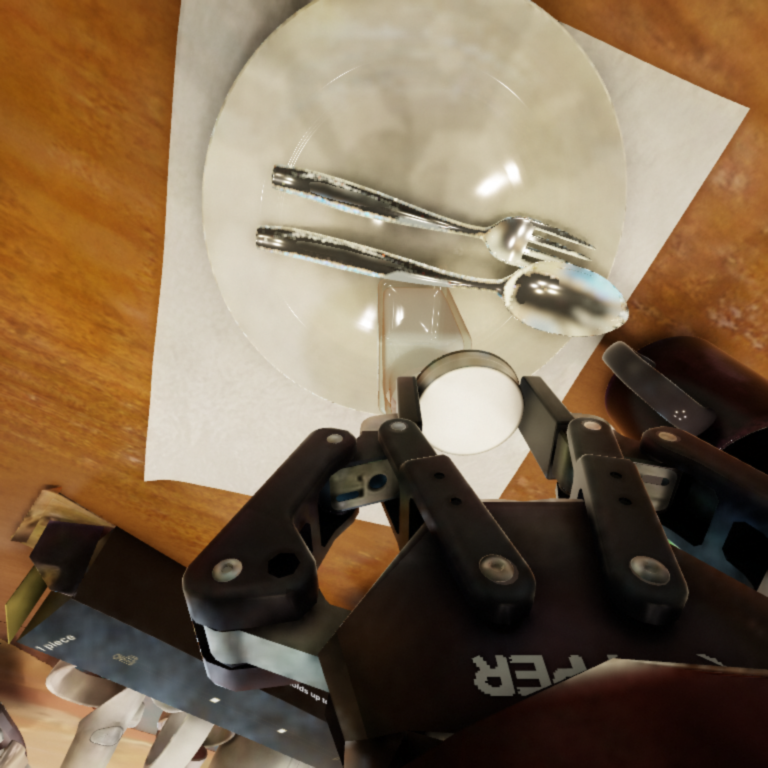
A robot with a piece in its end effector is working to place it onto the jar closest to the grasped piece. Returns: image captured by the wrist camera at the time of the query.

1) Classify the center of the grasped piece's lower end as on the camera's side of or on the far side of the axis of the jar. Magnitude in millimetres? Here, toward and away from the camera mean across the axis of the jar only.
camera's side, 3.4 mm
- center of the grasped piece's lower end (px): (464, 397)
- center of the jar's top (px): (428, 404)
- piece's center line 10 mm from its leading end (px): (468, 411)
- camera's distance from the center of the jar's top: 18.4 cm
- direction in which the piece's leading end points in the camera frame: [-0.01, -0.51, 0.86]
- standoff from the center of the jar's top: 6.3 mm
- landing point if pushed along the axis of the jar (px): (461, 389)
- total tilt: 0°
